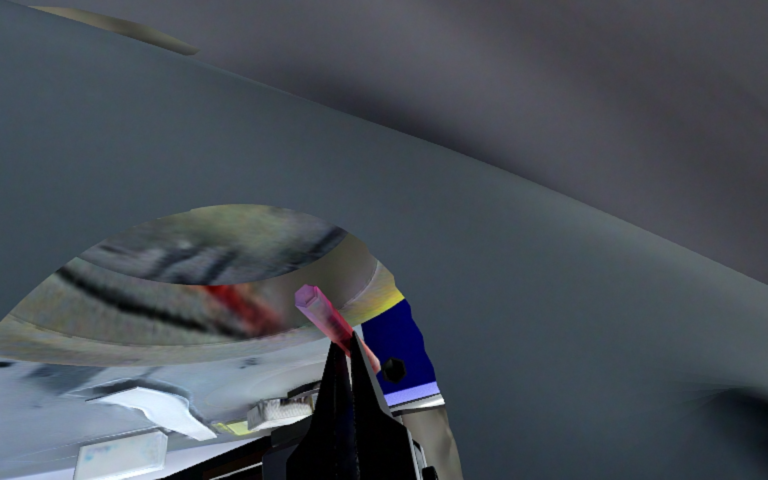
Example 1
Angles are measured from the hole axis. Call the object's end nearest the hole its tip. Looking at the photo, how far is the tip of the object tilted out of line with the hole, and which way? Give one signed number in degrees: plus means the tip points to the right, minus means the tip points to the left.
9°

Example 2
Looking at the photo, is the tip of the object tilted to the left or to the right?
To the right.

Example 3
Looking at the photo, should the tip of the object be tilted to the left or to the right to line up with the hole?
To the left.

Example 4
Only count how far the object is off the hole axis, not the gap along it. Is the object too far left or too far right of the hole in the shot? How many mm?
Left, 8 mm

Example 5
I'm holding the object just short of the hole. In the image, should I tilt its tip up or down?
Up

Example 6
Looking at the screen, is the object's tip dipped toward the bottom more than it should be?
Yes

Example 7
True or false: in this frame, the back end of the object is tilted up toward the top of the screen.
True
